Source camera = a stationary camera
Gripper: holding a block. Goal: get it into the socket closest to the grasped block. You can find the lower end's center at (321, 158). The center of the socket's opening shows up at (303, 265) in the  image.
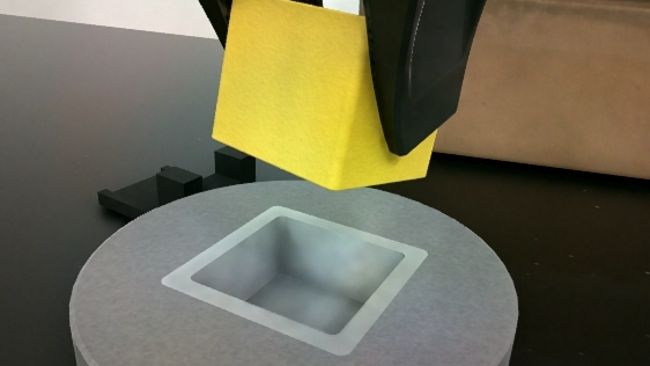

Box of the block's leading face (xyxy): [208, 134, 428, 192]
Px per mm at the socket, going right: 4.3
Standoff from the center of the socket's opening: 25.9 mm
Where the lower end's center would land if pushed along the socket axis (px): (317, 258)
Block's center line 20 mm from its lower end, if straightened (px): (325, 68)
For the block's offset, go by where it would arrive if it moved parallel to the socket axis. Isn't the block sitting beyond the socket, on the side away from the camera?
Yes
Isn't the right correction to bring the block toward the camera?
Yes
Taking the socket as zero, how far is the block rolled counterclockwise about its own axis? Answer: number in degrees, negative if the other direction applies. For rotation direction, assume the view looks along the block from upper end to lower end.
-12
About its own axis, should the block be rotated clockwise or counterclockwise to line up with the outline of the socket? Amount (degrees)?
12° counterclockwise
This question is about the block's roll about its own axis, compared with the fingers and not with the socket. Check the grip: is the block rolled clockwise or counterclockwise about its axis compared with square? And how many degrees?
1° clockwise
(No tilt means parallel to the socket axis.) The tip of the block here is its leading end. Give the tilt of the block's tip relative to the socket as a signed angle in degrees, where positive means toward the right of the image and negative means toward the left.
-9°
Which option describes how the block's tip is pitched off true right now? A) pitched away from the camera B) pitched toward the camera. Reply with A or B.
B
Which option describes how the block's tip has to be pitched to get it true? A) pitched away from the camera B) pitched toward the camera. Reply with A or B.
A
